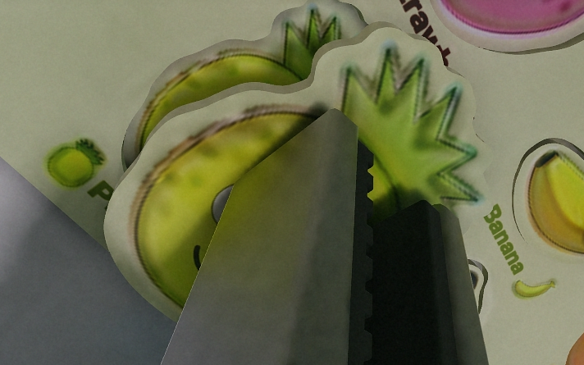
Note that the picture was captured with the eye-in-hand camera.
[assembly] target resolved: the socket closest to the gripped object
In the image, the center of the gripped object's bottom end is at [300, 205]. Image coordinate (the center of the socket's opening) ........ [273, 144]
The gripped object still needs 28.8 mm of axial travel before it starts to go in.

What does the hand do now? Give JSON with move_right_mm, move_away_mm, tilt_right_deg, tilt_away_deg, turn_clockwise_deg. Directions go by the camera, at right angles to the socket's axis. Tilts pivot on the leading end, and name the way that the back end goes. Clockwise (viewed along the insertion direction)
{"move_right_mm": -0.6, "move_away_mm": 0.5, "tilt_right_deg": 6, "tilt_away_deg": -3, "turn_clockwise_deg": 0}

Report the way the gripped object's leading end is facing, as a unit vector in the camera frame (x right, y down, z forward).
[-0.10, -0.55, 0.83]

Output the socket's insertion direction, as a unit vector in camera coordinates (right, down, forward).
[-0.17, -0.47, 0.86]

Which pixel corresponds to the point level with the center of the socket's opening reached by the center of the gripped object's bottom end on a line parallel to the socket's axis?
[275, 141]

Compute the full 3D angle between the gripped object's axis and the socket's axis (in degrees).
6 degrees
